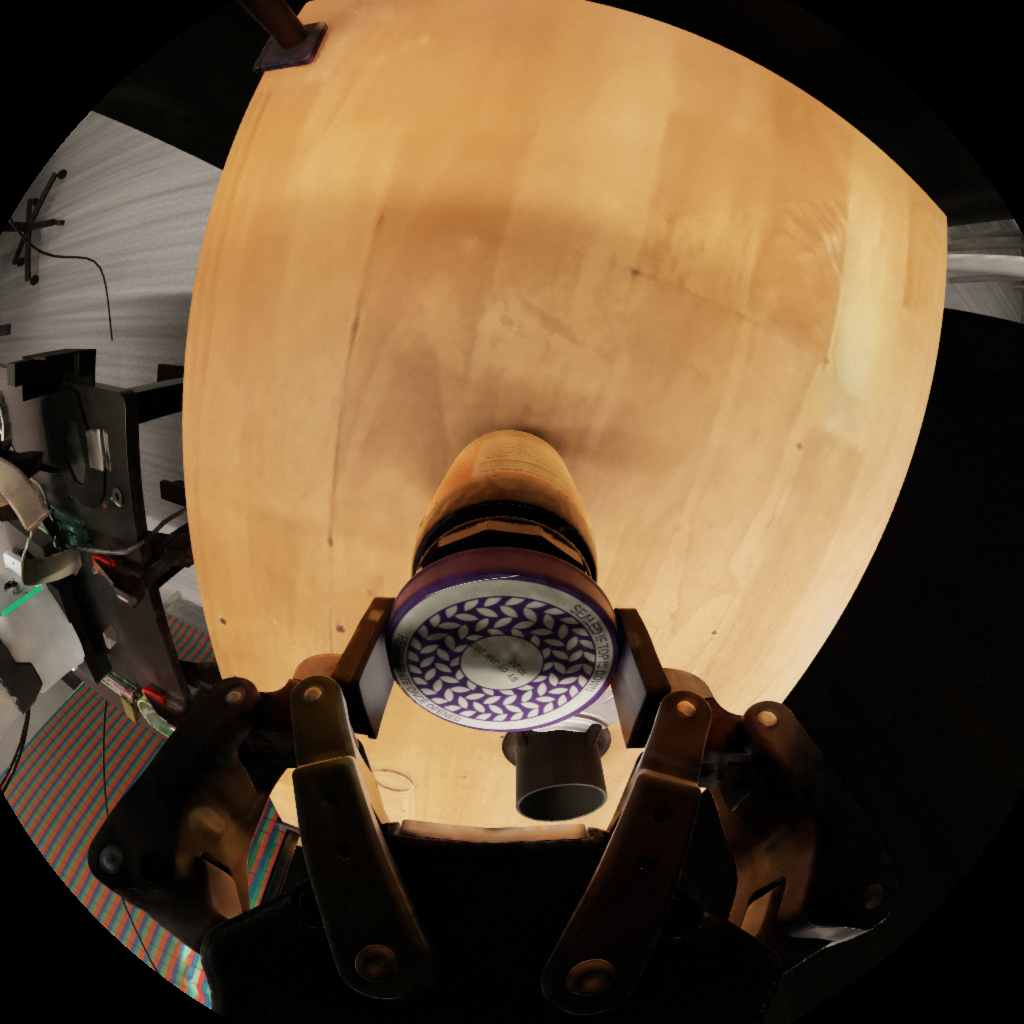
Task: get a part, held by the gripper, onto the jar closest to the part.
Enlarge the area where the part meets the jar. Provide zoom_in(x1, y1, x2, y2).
zoom_in(370, 490, 690, 810)
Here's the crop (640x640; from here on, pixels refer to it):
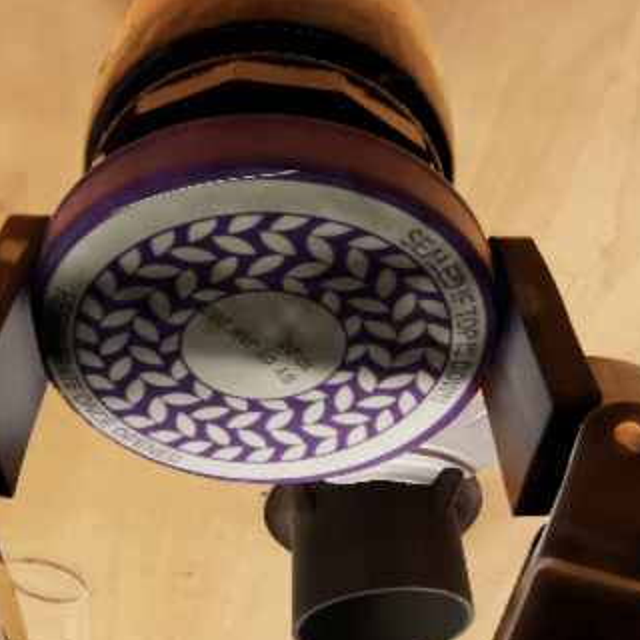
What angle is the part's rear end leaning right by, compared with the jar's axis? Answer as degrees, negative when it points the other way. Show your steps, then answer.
Leading end at (265, 307)
10 mm back along its center line: (263, 357)
If it were straight, that would be at (262, 354)
The difference has a component of 0.8 px right
At about 7.34 px/mm, that's 0.8 / 7.34 = 0.1 mm
Its rear end leans asin(0.1 / 10) = 1° that way, so its leading end points left
=> 1
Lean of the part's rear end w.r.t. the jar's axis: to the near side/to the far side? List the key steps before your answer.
If it were straight, the part would be seen about 41° from end-on
It's seen about 44° from end-on
Its rear end leans 44 - 41 = 3° to the far side, so its leading end points to the near side
=> Far side
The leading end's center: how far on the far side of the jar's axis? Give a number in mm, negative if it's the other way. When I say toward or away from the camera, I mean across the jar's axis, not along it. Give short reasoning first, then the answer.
Leading end at (265, 307), jar at (264, 250)
Gap along the axis ≈ 13.2 mm
Pushed straight on, it lands at (267, 254)
Its miss has a component of 4.2 px to the far side
Scale that way ≈ 4.97 px/mm
Offset = 4.2 / 4.97 = 0.8 mm
=> 0.8
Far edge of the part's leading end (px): (257, 441)
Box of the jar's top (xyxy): [81, 80, 450, 379]
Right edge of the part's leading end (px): (488, 311)
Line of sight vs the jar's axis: 37°
